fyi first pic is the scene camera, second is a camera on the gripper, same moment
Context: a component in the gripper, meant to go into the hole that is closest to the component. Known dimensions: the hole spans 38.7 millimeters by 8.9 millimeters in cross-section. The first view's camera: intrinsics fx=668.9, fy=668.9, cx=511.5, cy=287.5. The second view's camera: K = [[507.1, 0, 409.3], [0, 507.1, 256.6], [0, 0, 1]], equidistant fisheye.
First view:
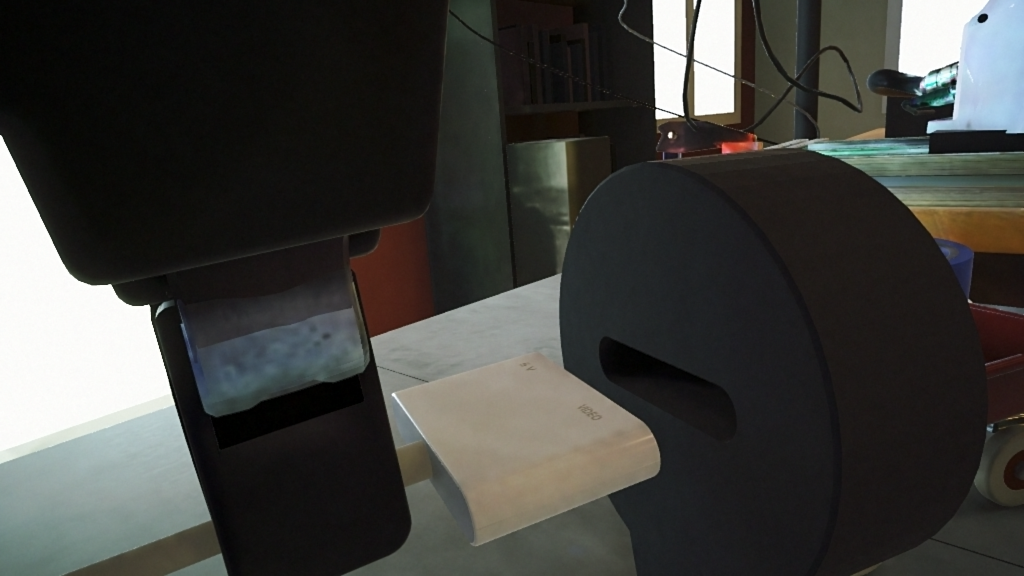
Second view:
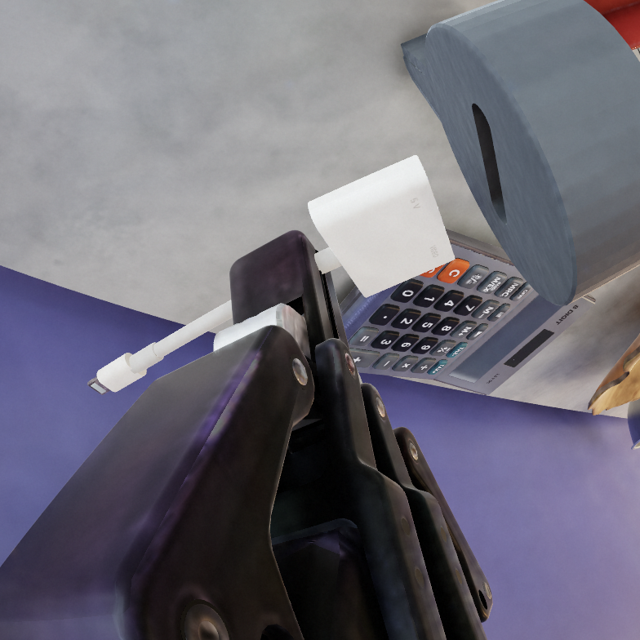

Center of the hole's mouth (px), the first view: (657,382)
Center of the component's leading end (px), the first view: (586,405)
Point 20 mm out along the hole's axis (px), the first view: (551,409)
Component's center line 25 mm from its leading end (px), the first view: (432,456)
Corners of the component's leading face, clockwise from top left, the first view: (531,346), (658,430), (662,485), (536,387)
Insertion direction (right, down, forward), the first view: [0.92, -0.16, 0.37]
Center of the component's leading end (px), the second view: (437,211)
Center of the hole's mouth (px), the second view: (491,169)
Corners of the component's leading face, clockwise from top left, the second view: (413,148), (426,172), (457,264), (446,241)
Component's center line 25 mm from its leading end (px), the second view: (342,253)
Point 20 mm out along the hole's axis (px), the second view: (416,204)
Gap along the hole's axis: 15.9 mm
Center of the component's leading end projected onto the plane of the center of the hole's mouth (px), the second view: (495,184)
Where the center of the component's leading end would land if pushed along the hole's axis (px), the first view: (672,383)
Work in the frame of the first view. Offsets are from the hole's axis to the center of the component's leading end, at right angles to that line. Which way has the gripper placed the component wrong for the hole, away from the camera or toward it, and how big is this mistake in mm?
Toward the camera, 4.4 mm.
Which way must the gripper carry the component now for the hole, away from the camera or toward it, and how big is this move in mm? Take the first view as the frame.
Away from the camera, 4.4 mm.
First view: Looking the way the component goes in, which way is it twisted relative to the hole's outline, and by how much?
Clockwise, 3°
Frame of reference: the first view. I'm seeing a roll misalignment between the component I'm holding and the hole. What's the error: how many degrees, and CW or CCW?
3° CW
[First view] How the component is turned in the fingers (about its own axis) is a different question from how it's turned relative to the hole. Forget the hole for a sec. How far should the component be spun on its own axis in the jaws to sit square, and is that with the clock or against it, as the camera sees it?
4 degrees against the clock
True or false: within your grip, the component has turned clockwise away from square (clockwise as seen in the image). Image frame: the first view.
True
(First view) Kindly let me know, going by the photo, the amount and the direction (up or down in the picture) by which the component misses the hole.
Down, 0.7 mm
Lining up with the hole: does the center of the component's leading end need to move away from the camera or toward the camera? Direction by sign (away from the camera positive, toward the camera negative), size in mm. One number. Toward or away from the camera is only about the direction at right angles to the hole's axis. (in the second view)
-2.4
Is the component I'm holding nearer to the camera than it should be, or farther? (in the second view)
It's farther than it should be.
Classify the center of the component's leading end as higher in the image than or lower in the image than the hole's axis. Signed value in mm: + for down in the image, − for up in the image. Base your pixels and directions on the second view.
3.8
